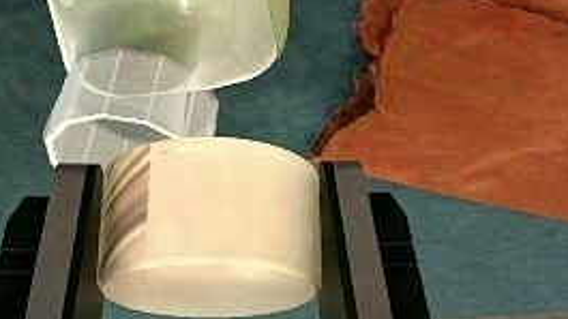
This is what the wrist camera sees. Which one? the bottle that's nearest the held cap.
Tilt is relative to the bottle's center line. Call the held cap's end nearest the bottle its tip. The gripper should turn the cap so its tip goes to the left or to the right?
So the tip goes to the right.
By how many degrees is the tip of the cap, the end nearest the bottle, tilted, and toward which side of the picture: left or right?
8° to the left
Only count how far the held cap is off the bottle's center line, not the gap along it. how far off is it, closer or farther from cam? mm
closer, 15 mm
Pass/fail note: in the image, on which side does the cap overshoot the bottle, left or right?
Right
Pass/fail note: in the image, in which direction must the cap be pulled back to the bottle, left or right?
Left
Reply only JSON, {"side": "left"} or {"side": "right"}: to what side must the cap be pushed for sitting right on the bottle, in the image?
{"side": "left"}
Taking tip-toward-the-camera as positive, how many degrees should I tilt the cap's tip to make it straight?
-8 degrees
